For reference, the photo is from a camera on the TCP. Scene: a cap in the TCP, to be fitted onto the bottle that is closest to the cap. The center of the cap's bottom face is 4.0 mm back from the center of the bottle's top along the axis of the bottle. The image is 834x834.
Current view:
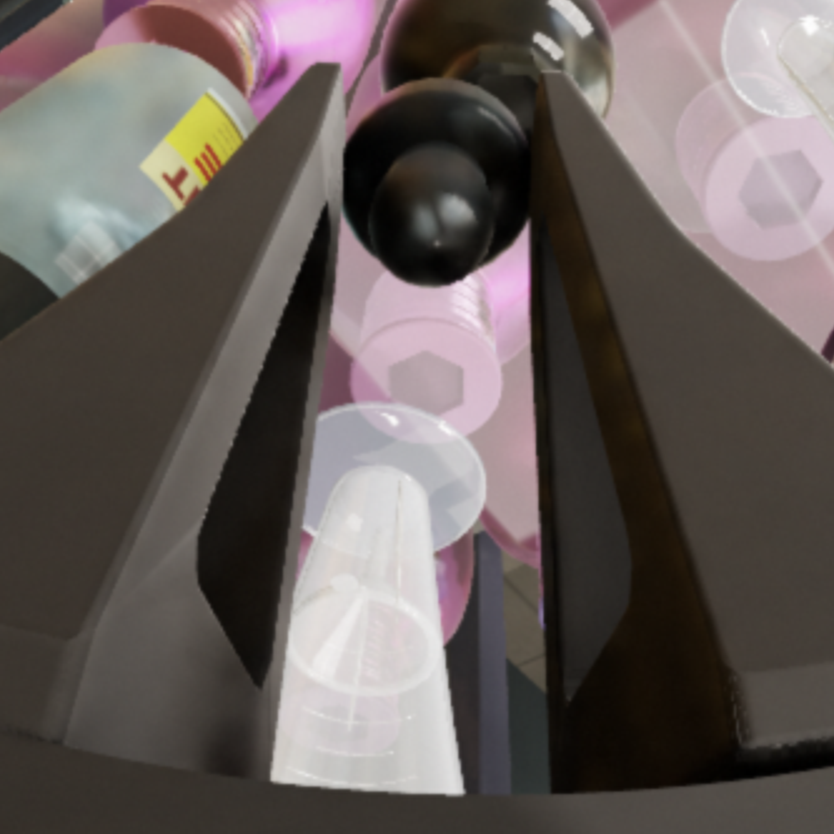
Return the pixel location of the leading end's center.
x=438, y=165
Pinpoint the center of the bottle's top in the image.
x=503, y=125
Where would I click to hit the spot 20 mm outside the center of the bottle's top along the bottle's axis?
x=509, y=183
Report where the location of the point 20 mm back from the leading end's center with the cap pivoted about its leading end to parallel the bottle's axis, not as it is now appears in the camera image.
x=432, y=231
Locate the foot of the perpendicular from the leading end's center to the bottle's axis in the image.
x=504, y=135
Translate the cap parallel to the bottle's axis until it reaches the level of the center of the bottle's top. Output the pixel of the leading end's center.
x=439, y=154
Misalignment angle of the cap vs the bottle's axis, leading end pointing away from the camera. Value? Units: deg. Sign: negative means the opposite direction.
9
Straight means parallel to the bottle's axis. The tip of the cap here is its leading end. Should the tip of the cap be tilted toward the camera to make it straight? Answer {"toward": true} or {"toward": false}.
{"toward": true}
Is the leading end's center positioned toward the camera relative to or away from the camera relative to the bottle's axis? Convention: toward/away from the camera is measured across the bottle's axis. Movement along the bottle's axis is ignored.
away
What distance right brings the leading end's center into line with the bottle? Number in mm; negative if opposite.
8
